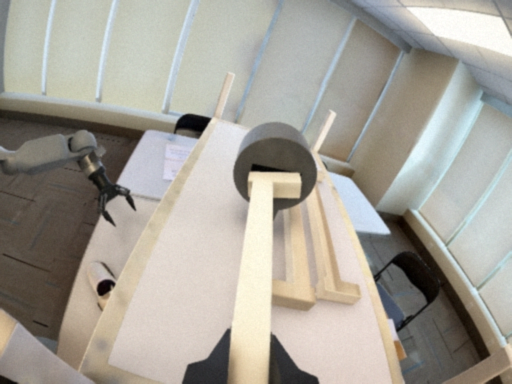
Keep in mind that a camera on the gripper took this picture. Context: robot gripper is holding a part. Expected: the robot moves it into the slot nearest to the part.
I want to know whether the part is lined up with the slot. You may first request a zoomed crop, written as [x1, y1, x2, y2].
[140, 40, 400, 300]
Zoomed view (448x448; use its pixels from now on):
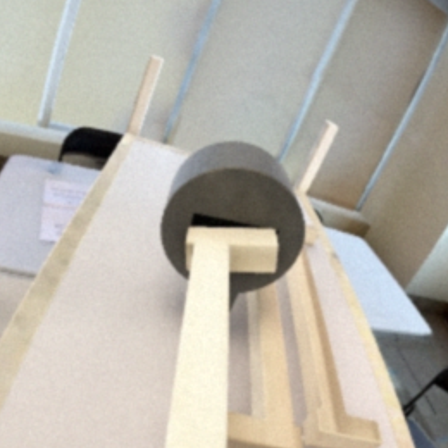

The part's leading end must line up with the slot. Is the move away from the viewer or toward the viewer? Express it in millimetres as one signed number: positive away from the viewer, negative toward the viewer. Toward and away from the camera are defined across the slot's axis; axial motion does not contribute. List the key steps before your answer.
Leading end at (231, 241), slot at (233, 236)
Gap along the axis ≈ 0.7 mm
Pushed straight in, it lands at (231, 240)
Its miss has a component of 4.1 px away from the viewer
Scale that way ≈ 1.75 px/mm
Offset = 4.1 / 1.75 = 2.3 mm
Answer: -2.3

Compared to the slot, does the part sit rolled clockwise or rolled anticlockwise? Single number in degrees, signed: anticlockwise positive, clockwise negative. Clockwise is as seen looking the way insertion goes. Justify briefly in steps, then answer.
Across its leading end, its midline runs from (188, 240) to (274, 242)
Matched to the slot, that would run from (189, 232) to (272, 249)
So it's rolled about 12° anticlockwise
Answer: 12

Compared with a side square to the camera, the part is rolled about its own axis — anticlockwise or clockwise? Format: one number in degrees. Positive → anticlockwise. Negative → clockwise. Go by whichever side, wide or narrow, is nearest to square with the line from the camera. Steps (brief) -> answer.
Across its leading end, its midline runs from (188, 240) to (274, 242)
Square to the camera, that would run from (188, 241) to (274, 241)
So it's rolled about 2° clockwise
Answer: -2

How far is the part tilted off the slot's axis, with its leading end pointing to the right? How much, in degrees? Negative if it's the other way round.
1

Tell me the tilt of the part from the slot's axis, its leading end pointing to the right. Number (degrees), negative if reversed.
1

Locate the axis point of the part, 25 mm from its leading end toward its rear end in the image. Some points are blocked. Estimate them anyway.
(231, 269)

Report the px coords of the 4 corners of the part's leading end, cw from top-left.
(188, 225), (275, 228), (272, 255), (189, 253)

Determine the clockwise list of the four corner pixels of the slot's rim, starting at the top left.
(193, 212), (279, 230), (270, 258), (187, 242)

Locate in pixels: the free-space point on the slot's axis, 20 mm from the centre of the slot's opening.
(234, 258)

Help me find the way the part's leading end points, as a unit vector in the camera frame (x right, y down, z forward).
[0.07, -0.55, 0.84]
